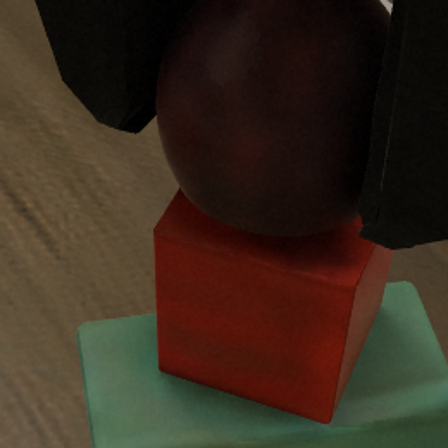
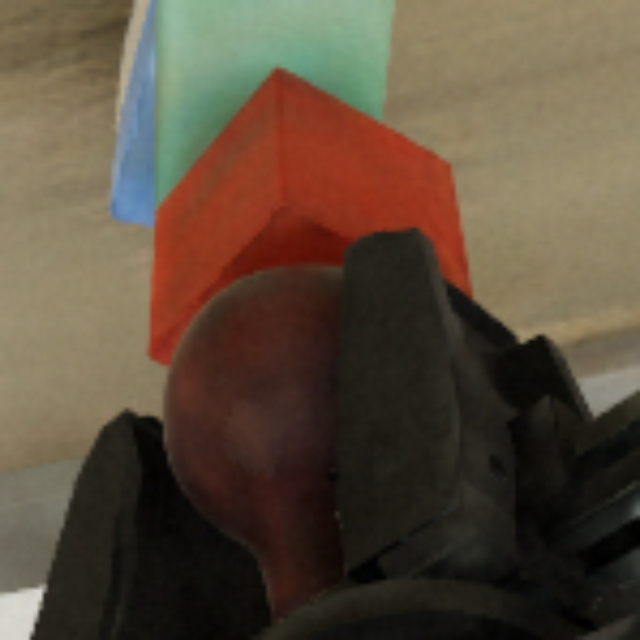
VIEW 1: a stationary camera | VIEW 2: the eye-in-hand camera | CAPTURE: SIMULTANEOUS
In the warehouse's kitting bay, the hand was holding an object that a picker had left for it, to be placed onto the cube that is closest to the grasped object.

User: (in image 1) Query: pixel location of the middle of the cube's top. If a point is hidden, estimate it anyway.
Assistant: [286, 195]

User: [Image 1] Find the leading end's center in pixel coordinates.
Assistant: [278, 166]

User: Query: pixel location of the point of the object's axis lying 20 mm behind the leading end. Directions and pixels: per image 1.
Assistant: [292, 26]

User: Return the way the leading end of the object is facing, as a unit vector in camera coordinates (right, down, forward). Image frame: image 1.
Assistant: [-0.03, 0.62, 0.79]

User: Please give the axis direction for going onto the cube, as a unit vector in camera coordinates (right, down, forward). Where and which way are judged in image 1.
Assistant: [-0.02, 0.62, 0.78]

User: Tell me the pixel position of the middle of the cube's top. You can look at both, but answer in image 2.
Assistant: [307, 335]

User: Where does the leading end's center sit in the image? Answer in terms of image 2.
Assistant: [305, 356]

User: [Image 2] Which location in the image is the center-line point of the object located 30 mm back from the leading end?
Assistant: [312, 555]

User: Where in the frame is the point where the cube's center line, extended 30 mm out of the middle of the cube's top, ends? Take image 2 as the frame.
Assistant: [317, 524]

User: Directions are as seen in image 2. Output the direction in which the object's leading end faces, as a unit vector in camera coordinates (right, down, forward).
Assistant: [-0.05, -0.70, 0.71]

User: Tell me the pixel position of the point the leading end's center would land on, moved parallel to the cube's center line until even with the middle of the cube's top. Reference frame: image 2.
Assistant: [303, 324]

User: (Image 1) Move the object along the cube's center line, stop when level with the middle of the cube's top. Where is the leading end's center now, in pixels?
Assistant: [275, 199]

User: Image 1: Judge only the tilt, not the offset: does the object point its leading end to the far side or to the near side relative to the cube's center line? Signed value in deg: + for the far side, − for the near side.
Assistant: 0.2

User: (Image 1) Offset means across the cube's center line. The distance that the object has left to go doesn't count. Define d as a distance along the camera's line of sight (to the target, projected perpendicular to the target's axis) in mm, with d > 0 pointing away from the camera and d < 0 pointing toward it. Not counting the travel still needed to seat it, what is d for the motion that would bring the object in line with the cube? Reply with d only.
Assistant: 1

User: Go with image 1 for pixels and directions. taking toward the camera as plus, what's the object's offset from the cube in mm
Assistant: +1 mm

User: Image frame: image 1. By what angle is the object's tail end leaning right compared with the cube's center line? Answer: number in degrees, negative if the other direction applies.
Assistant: 0.5

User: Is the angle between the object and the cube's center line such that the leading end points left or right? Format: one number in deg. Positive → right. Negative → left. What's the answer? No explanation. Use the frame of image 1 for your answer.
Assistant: -0.5
